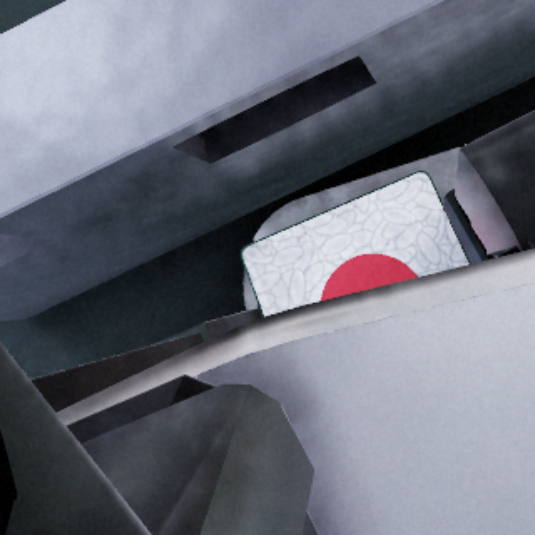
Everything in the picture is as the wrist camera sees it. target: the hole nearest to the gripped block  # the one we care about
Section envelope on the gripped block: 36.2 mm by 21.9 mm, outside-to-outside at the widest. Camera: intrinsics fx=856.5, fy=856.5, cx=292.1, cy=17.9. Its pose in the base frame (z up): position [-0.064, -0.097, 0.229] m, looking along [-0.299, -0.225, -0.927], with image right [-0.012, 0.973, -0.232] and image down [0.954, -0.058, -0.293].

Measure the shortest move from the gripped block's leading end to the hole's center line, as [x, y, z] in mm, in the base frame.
[0.5, -1.2, 6.7]
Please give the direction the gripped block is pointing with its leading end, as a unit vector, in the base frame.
[-0.92, -0.39, 0.01]
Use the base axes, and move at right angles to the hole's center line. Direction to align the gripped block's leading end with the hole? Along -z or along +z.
+z
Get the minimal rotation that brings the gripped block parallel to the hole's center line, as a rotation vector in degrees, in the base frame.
[0, 0, 1]
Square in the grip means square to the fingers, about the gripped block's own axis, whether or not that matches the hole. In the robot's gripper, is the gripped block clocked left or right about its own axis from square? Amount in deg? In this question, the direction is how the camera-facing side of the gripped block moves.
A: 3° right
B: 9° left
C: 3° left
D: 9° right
D
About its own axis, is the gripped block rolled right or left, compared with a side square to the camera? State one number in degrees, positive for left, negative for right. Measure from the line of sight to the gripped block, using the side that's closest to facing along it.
1
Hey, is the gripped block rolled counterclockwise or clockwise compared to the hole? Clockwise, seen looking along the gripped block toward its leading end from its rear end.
clockwise
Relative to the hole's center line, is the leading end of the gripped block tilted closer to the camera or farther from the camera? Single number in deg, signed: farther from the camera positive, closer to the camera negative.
-1
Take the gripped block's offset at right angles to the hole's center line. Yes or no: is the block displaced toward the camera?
No
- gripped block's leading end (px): [336, 214]
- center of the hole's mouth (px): [279, 113]
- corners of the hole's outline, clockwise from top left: [170, 146], [358, 54], [377, 83], [211, 164]
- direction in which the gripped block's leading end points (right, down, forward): [-0.37, -0.86, 0.36]
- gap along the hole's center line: 20.5 mm
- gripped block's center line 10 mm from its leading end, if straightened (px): [358, 265]
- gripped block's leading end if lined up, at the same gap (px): [323, 214]
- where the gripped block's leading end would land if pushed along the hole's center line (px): [294, 117]
